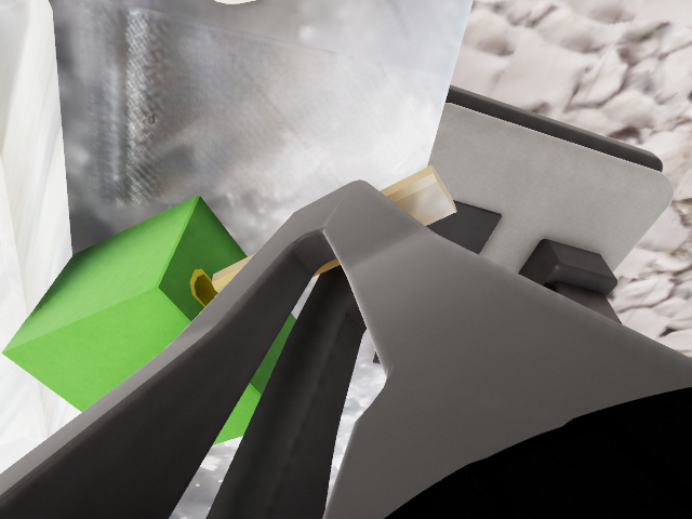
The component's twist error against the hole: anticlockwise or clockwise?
The twist error is anticlockwise.
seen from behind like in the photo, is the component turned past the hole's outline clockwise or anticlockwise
anticlockwise
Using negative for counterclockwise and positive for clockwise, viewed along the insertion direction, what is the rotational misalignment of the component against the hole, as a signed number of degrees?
-9°
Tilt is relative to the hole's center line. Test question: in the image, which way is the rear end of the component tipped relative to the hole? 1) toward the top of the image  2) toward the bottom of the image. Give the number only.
1
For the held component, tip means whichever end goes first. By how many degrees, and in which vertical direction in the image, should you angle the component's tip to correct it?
3° up
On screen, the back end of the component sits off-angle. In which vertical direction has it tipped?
Up
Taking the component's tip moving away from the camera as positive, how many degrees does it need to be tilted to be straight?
-5°
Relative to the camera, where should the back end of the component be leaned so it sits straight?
Away from the camera
